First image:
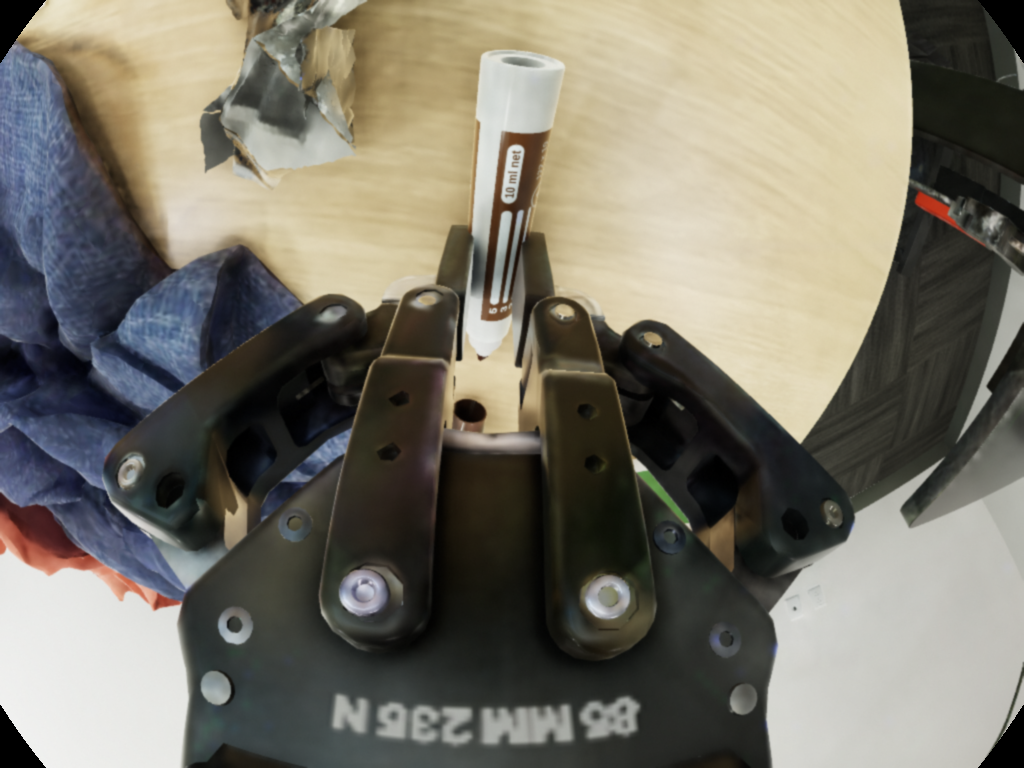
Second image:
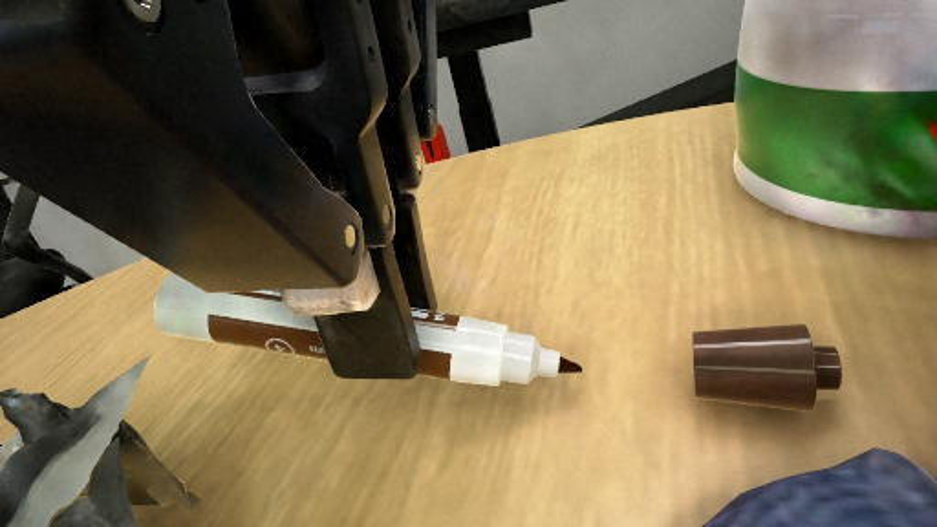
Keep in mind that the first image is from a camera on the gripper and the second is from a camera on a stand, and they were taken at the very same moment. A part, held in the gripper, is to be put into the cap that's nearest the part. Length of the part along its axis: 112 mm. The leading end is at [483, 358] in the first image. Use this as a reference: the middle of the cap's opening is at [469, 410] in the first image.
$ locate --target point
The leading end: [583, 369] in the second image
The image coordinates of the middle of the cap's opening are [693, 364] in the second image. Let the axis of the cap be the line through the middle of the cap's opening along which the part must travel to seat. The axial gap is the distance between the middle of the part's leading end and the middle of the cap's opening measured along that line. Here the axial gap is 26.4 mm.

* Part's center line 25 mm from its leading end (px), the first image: [488, 317]
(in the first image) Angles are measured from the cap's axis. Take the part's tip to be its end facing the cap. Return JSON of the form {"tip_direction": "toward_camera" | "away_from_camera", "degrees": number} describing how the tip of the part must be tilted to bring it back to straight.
{"tip_direction": "toward_camera", "degrees": 18}
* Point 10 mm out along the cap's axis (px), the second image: [649, 363]
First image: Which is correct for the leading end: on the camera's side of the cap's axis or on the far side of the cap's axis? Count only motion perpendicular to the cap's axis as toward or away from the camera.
Far side
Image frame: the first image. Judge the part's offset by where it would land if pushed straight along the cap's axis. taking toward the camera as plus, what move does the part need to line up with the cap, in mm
+3.0 mm
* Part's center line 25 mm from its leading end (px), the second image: [486, 353]
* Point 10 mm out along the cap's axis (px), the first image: [473, 393]
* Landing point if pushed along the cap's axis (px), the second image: [694, 372]
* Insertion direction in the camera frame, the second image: [0.93, -0.04, -0.38]
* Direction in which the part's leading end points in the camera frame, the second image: [0.98, 0.14, -0.11]
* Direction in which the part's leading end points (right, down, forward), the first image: [-0.12, 0.53, 0.84]
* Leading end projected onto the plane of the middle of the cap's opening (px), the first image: [471, 406]
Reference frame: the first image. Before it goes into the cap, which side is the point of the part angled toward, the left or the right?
It's angled toward the right.
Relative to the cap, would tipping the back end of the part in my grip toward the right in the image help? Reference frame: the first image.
Yes
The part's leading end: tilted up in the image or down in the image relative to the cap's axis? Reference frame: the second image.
Down
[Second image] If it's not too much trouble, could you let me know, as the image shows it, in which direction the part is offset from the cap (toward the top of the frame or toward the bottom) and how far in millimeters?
Toward the bottom of the frame, 1.7 mm
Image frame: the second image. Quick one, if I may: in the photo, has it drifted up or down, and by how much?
Down, 1.7 mm
